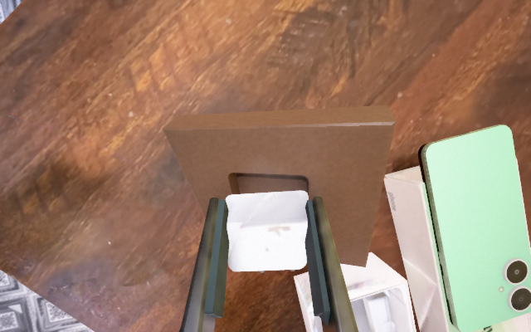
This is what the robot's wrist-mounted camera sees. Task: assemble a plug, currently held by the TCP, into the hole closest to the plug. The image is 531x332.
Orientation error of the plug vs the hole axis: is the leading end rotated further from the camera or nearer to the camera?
further
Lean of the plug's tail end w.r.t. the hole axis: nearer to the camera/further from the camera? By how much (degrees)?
4° nearer
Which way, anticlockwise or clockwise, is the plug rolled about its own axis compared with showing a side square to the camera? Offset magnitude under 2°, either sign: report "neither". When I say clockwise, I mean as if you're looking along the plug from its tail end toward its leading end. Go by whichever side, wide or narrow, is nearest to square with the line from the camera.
anticlockwise
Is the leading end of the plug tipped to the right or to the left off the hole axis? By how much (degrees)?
14° left
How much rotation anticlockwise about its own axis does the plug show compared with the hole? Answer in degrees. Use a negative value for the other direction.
-4
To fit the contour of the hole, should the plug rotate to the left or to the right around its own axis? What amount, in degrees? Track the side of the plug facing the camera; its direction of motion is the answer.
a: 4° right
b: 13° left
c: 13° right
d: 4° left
d
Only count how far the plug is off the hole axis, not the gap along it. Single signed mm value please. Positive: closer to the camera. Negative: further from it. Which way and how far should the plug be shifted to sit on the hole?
2.5
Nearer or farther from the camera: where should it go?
nearer
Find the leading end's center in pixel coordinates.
[266, 216]
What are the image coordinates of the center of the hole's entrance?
[268, 203]
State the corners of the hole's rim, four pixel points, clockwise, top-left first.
[222, 172], [307, 175], [311, 231], [240, 223]
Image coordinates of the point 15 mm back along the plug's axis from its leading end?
[266, 239]
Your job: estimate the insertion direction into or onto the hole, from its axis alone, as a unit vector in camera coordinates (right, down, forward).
[0.25, -0.60, 0.76]
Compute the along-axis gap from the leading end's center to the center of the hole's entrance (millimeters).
8.1
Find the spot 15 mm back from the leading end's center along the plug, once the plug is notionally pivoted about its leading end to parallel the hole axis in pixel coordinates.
[259, 238]
